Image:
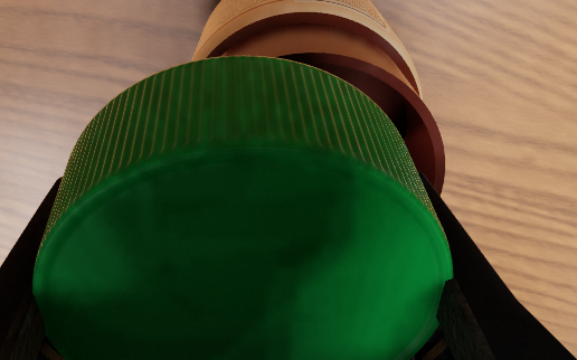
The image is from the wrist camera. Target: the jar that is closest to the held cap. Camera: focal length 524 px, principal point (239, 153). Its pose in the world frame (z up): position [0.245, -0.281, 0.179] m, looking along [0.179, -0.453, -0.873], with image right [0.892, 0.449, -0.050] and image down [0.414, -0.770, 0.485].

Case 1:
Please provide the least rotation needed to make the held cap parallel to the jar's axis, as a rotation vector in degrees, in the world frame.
[-4, -7, 0]
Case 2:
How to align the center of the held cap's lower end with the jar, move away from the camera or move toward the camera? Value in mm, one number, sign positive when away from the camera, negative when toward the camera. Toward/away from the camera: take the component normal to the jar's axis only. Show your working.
Leading end at (239, 211), jar at (306, 182)
Gap along the axis ≈ 11.9 mm
Pushed straight on, it lands at (242, 179)
Its miss has a component of 4.2 px toward the camera
Scale that way ≈ 3.91 px/mm
Offset = 4.2 / 3.91 = 1.1 mm
Answer: +1.1
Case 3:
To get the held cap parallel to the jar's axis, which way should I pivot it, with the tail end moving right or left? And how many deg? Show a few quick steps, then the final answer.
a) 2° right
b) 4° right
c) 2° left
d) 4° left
Leading end at (239, 211)
20 mm back along its center line: (243, 291)
If it were straight, that would be at (233, 281)
The difference has a component of 9.3 px right
At about 6.02 px/mm, that's 9.3 / 6.02 = 1.5 mm
Its tail end leans asin(1.5 / 20) = 4° that way, so its leading end points left
Answer: d
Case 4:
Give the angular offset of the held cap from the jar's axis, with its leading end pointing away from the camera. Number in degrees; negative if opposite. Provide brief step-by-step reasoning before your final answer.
If it were straight, the held cap would be seen about 35° from end-on
It's seen about 42° from end-on
Its tail end leans 42 - 35 = 7° away from the camera, so its leading end points toward the camera
Answer: -7
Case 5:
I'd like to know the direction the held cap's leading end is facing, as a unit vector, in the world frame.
[-0.13, 0.07, -0.99]
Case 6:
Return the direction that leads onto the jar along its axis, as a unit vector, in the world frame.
[0.00, 0.00, -1.00]
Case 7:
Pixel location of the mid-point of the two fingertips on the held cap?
(239, 183)
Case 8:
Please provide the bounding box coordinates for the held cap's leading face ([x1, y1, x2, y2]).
[64, 54, 410, 317]
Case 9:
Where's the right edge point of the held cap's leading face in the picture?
(410, 200)
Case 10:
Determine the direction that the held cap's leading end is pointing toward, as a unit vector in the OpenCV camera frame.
[-0.03, -0.59, 0.81]
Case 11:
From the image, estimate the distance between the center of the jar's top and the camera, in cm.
11.5 cm
